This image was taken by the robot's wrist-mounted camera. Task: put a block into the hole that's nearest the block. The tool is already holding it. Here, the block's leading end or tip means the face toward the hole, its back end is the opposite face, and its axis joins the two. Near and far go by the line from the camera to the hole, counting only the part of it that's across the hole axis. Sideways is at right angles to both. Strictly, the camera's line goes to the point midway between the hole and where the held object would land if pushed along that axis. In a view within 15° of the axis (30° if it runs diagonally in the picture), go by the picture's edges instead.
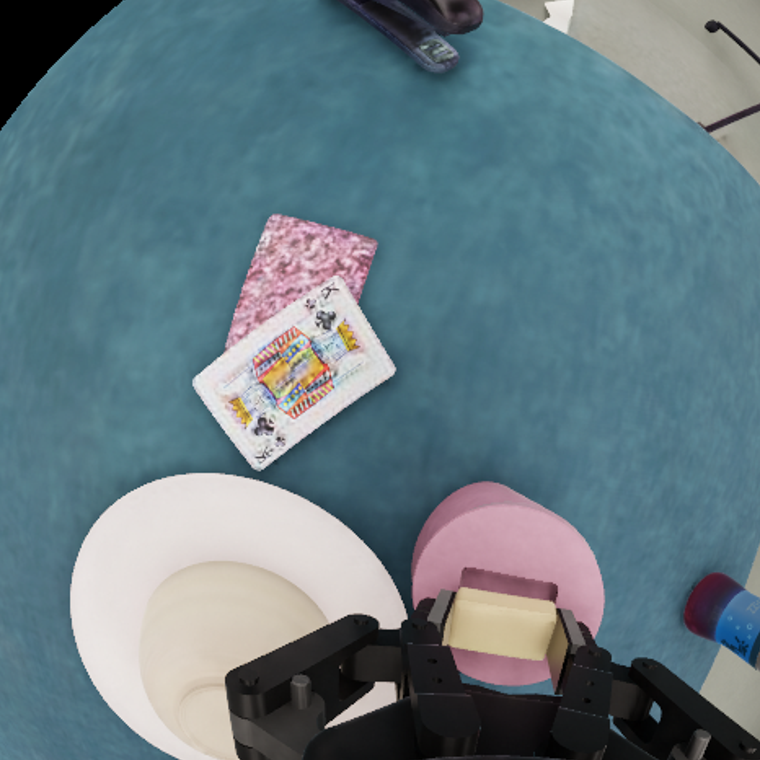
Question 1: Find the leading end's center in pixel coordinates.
(502, 615)

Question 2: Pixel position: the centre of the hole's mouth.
(505, 602)

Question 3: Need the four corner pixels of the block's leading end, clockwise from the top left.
(458, 584), (555, 600), (543, 642), (451, 628)

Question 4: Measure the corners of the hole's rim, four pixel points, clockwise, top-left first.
(461, 565), (559, 584), (548, 637), (453, 618)

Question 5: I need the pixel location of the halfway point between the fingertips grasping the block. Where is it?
(502, 625)

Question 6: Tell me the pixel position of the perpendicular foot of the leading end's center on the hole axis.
(502, 609)

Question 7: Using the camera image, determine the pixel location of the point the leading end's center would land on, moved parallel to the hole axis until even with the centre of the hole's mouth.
(505, 608)

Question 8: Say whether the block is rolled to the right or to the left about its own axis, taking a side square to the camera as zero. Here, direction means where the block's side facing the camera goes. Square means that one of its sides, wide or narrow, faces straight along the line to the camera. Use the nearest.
Right

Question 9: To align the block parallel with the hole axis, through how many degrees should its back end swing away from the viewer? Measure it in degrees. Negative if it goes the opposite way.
-8.9

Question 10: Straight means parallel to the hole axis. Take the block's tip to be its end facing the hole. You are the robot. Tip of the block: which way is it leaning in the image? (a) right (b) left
b

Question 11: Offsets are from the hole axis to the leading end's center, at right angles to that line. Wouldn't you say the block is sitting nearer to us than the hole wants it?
No

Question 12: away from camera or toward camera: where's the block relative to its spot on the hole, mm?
away from camera, 3 mm
